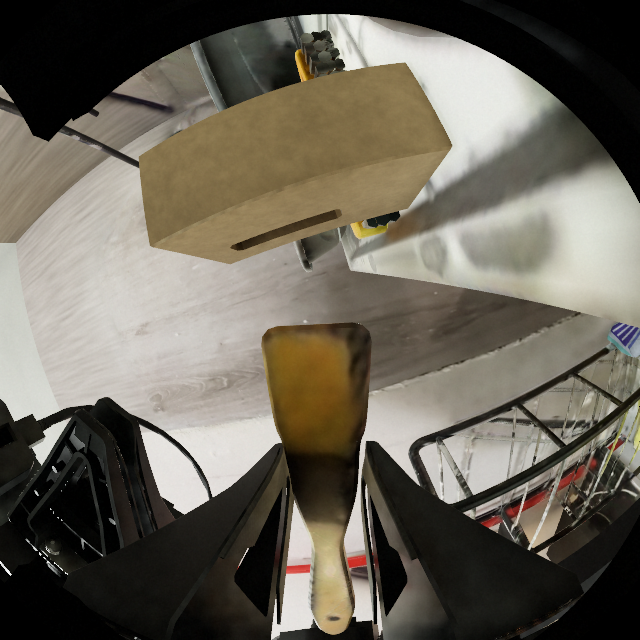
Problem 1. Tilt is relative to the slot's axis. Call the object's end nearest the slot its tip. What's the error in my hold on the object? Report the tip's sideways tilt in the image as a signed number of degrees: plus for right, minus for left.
13°
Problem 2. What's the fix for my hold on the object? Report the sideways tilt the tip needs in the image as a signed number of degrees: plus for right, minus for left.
-13°
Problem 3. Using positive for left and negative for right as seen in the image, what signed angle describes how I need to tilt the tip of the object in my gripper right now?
13°
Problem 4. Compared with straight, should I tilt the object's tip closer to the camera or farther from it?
Closer to the camera.
